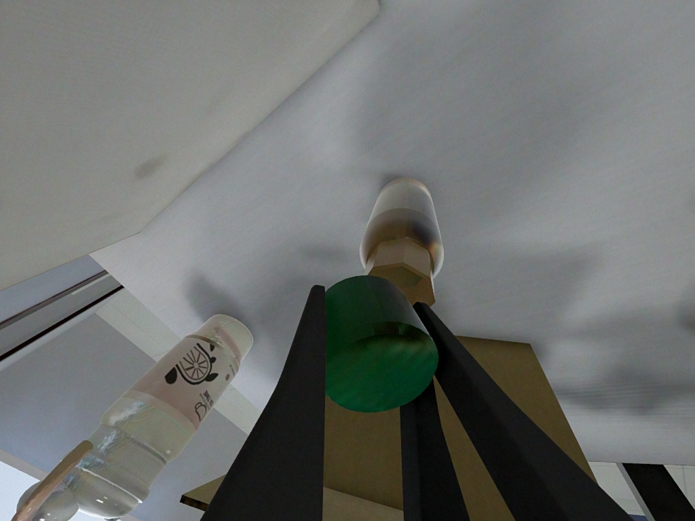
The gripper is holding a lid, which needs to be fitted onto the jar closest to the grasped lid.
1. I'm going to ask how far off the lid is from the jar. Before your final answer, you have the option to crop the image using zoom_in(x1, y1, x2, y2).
zoom_in(290, 190, 540, 440)
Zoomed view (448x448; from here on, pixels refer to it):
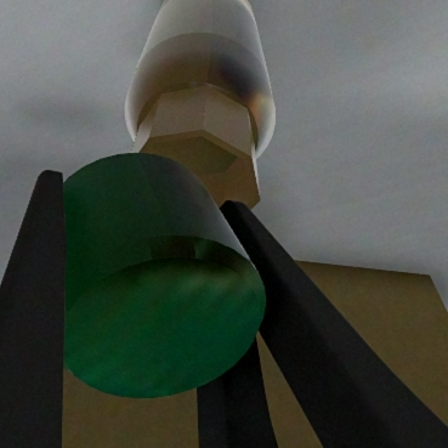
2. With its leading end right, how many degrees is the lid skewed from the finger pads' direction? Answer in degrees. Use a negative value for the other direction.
0
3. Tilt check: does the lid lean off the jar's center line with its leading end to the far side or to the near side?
far side
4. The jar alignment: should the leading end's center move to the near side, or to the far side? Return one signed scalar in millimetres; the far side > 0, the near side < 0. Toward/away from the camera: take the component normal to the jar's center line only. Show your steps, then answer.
Leading end at (130, 226), jar at (190, 187)
Gap along the axis ≈ 11.0 mm
Pushed straight on, it lands at (140, 188)
Its miss has a component of 11.8 px to the far side
Scale that way ≈ 3.81 px/mm
Offset = 11.8 / 3.81 = 3.1 mm
Answer: -3.1
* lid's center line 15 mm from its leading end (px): (147, 289)
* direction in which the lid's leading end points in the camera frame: [-0.12, -0.44, 0.89]
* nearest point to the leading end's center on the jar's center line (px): (185, 226)
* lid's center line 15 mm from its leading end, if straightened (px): (111, 294)
